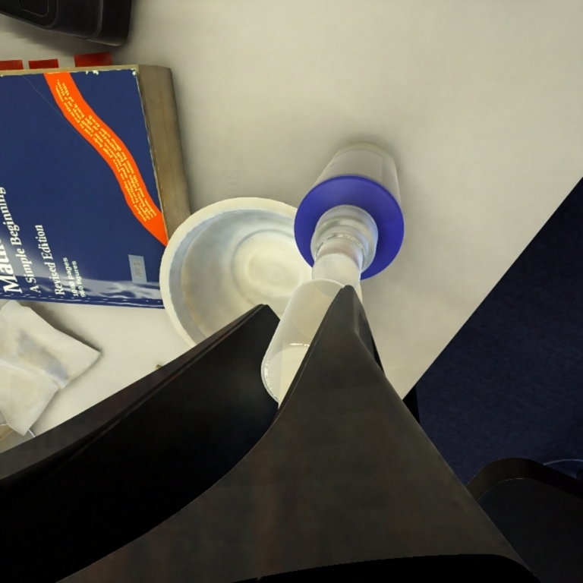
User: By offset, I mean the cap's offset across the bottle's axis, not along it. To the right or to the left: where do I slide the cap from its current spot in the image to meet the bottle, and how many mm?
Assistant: To the right, 0.7 mm

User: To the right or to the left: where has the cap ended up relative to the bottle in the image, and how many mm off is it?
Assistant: To the left, 0.7 mm

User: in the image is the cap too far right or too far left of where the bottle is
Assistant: too far left

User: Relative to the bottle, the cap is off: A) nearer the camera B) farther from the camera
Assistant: B

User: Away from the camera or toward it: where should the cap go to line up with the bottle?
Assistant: Toward it

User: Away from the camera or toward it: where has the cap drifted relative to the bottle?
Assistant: Away from it
